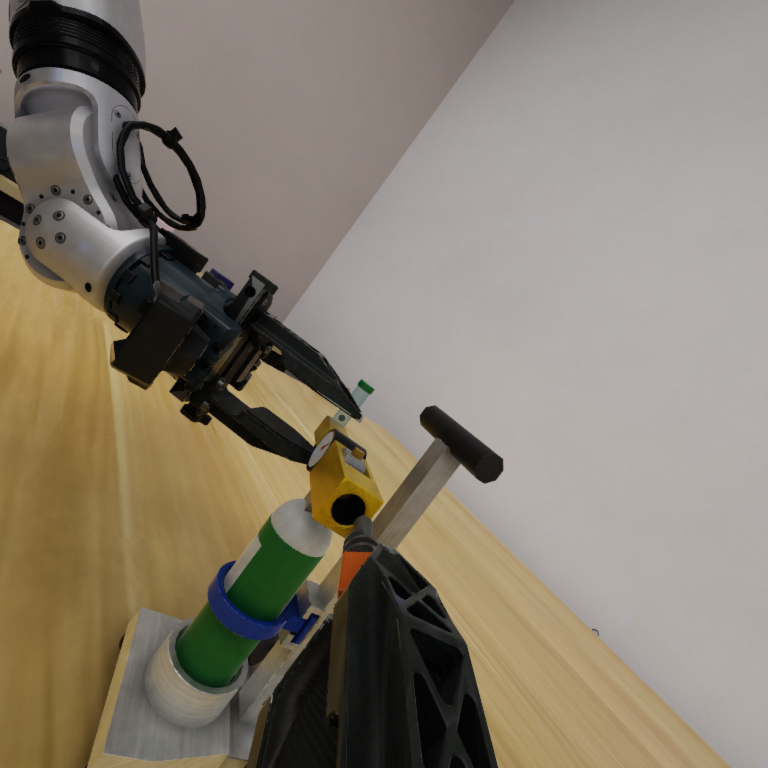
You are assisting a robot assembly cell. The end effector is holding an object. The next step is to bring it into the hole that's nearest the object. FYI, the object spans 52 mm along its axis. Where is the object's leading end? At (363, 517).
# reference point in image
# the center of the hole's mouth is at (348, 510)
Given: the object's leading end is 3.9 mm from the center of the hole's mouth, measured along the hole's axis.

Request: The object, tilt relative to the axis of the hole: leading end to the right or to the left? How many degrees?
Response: 10.8 degrees right

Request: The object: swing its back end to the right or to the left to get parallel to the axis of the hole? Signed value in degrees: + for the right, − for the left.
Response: 10.8

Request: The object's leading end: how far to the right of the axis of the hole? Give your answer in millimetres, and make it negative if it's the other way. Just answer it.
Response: 4.7

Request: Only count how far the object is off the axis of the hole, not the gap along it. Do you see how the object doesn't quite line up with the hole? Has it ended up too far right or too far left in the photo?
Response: It's ended up too far right.

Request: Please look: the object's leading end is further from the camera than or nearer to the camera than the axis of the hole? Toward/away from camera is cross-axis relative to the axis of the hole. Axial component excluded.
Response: further
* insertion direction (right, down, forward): [-0.18, -0.21, 0.96]
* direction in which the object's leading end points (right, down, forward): [0.00, -0.27, 0.96]
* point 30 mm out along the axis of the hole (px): (358, 557)
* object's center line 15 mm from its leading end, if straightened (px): (369, 540)
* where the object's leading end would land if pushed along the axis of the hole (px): (362, 512)
